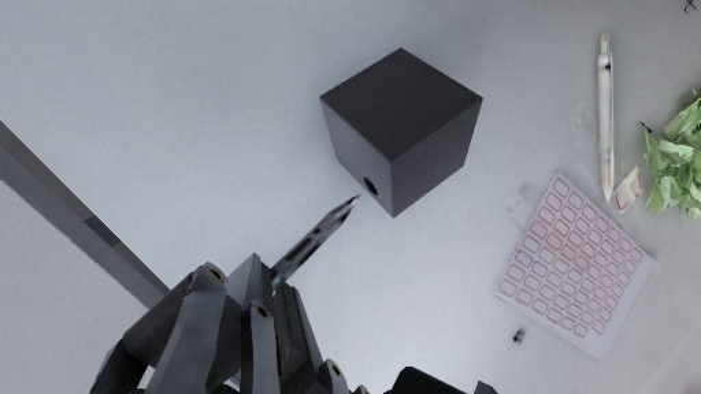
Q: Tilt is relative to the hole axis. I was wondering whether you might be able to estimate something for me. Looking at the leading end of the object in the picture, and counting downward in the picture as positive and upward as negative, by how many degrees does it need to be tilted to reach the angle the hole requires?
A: +8.9°

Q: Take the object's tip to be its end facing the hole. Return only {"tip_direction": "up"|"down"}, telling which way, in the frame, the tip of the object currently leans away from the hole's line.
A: {"tip_direction": "up"}

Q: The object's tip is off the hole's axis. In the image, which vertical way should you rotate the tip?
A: Down

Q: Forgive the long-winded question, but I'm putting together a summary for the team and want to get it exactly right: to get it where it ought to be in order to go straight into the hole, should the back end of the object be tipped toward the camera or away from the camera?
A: Toward
